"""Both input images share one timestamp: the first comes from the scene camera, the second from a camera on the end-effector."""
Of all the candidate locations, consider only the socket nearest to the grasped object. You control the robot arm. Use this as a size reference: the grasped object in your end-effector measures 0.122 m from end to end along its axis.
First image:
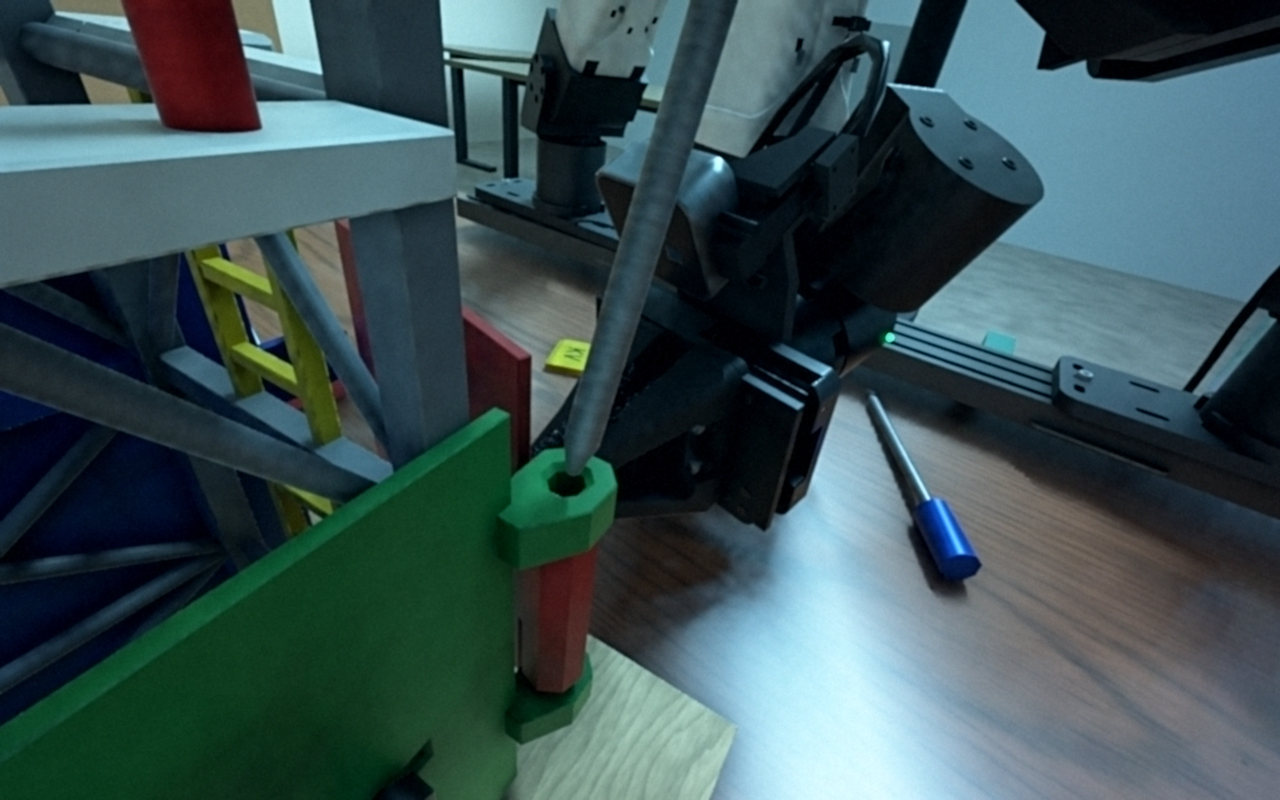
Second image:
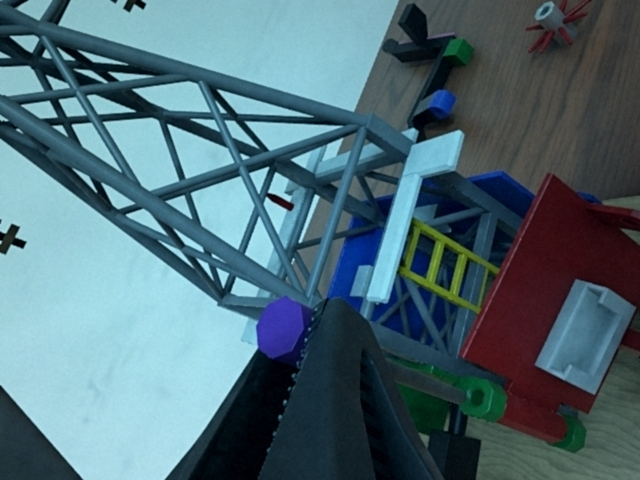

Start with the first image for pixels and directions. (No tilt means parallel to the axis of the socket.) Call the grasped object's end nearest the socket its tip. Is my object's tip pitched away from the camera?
No.

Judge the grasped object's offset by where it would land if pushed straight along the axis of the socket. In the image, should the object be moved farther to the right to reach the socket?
No

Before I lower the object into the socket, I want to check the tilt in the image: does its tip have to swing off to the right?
Yes

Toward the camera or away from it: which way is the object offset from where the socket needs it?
Toward

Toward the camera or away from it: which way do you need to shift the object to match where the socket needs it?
Away
